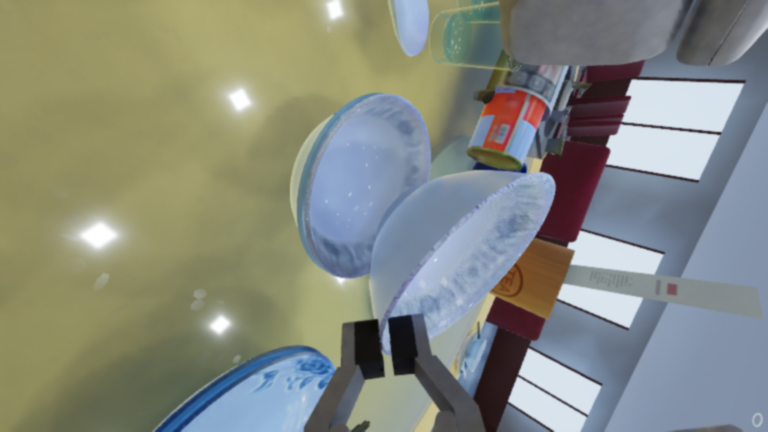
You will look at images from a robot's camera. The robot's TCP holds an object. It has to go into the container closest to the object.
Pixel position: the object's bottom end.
[411, 218]

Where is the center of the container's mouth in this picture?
[382, 193]

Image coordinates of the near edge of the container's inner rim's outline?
[317, 167]

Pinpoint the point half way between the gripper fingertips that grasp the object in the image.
[383, 321]

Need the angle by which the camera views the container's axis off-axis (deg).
55°

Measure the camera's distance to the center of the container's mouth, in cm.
17.9 cm

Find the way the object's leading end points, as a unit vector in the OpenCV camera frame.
[-0.58, -0.59, 0.56]

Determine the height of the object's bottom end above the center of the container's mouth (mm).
23.3 mm

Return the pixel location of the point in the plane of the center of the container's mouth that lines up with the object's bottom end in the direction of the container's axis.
[380, 206]

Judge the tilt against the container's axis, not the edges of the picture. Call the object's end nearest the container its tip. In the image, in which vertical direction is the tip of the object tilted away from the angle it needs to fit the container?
Up

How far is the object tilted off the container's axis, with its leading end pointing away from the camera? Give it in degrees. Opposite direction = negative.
5

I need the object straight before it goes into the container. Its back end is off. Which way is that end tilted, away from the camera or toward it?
Toward the camera.

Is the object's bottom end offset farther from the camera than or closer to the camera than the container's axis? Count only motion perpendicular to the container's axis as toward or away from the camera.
Farther

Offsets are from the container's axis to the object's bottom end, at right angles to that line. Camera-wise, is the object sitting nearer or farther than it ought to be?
farther

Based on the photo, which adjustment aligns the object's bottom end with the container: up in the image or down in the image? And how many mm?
Up, 8.4 mm
